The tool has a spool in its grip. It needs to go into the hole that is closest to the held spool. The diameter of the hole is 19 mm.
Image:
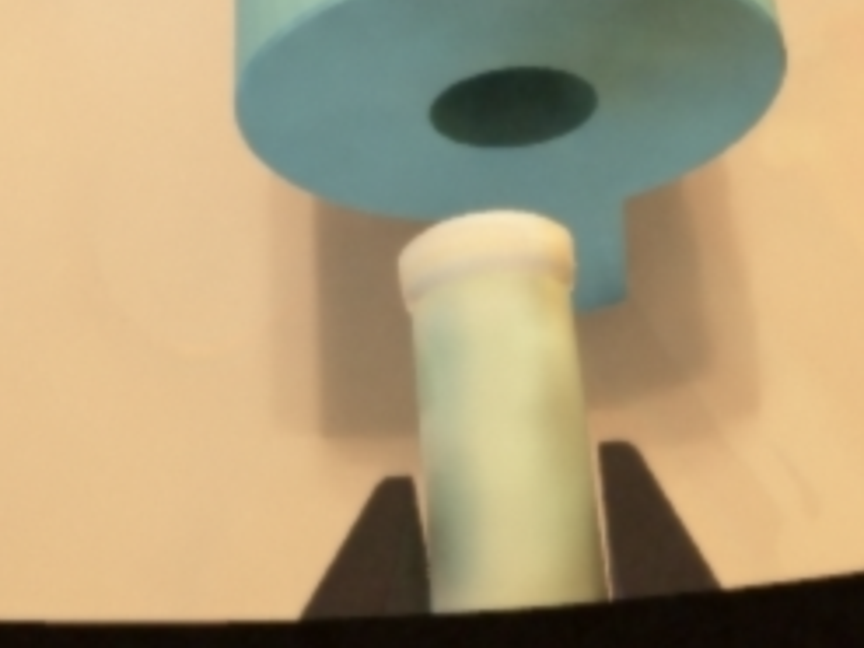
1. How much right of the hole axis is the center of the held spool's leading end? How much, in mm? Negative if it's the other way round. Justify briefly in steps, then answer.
Leading end at [484, 244], hole at [513, 109]
Gap along the axis ≈ 16.6 mm
Pushed straight in, it lands at [472, 104]
Its miss has a component of 40.7 px left
Scale that way ≈ 9.01 px/mm
Offset = 40.7 / 9.01 = 4.5 mm
Answer: -4.5
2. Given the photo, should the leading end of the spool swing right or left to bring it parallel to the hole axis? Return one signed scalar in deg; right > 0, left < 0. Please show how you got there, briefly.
Leading end at [484, 244]
30 mm back along its center line: [513, 542]
If it were straight, that would be at [511, 543]
The difference has a component of 2.4 px right
At about 10.7 px/mm, that's 2.4 / 10.7 = 0.2 mm
Its tail end leans asin(0.2 / 30) = 0° that way
Answer: 0
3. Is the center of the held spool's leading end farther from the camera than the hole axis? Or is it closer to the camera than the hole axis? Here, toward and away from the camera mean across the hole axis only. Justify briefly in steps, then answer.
Leading end at [484, 244], hole at [513, 109]
Gap along the axis ≈ 16.6 mm
Pushed straight in, it lands at [472, 104]
Its miss has a component of 9.1 px closer to the camera
Scale that way ≈ 4.26 px/mm
Offset = 9.1 / 4.26 = 2.1 mm
Answer: closer
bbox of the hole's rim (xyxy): [428, 66, 597, 148]
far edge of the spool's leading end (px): [489, 277]
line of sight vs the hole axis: 62 degrees
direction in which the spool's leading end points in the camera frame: [-0.10, -0.84, 0.54]
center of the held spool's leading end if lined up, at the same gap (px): [528, 248]
